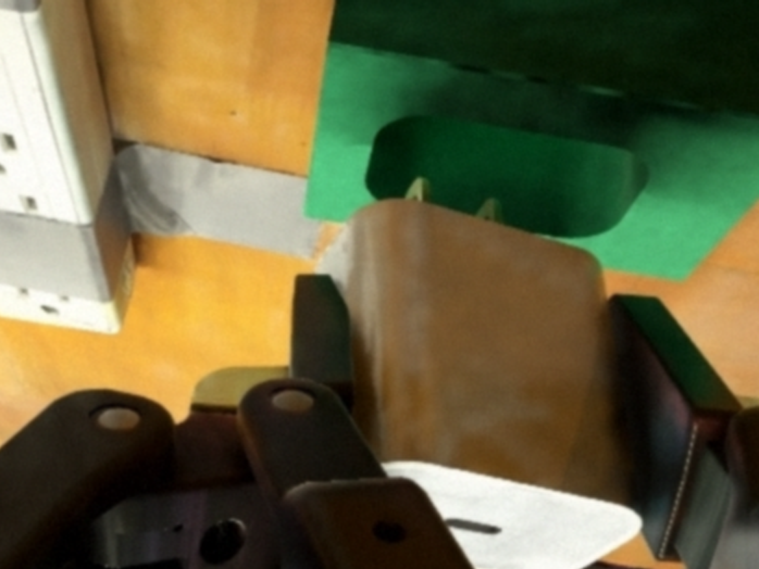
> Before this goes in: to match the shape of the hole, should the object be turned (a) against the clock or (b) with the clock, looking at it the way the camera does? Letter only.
a

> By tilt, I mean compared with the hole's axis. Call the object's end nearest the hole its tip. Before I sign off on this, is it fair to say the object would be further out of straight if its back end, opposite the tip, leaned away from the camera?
No

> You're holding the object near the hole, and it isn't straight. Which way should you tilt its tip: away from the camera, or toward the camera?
toward

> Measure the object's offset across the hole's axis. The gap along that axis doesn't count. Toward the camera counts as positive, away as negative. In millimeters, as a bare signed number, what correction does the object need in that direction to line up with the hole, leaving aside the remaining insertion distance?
-11.6

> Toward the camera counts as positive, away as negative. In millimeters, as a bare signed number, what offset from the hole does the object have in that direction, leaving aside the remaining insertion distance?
11.6

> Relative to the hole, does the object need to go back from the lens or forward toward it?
Back from the lens, 11.6 mm.

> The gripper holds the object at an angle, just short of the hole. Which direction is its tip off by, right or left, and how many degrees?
Left, 8.2 degrees

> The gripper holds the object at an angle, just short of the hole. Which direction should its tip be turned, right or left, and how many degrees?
Right, 8.2 degrees

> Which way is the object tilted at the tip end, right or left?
Left

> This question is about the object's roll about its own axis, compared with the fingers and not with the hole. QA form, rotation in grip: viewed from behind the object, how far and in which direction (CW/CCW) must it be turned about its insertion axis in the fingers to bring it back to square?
17.8° CCW

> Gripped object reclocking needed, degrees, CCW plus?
+17.8°

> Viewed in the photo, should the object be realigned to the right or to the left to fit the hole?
Right

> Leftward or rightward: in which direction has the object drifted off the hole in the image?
Leftward
